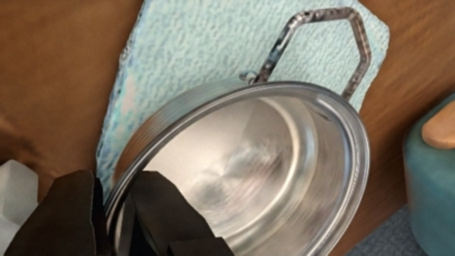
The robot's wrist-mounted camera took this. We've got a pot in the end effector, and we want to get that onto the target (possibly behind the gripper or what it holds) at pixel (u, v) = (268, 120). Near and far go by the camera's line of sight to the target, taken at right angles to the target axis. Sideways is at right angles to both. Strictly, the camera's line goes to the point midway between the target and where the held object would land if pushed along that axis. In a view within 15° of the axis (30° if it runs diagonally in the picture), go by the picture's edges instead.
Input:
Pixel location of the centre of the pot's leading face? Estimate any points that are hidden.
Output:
[220, 175]
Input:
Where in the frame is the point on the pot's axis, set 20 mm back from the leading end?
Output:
[241, 204]
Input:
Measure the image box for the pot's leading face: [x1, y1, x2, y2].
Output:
[119, 82, 299, 248]
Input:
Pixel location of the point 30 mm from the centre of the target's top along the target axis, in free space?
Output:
[312, 151]
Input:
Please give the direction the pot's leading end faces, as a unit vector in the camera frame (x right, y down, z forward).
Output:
[-0.41, -0.42, 0.81]
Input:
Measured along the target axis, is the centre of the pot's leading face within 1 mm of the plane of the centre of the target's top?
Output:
no
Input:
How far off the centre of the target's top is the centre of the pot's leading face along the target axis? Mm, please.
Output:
5 mm
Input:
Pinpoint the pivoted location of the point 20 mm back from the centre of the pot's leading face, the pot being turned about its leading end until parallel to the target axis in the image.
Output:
[241, 204]
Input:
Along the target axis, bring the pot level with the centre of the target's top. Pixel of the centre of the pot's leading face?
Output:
[216, 169]
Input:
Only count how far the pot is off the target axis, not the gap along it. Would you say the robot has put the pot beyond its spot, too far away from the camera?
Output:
No
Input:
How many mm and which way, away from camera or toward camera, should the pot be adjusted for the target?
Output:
1 mm away from the camera.
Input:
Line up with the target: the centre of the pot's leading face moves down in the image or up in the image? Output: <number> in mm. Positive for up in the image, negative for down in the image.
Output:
+32
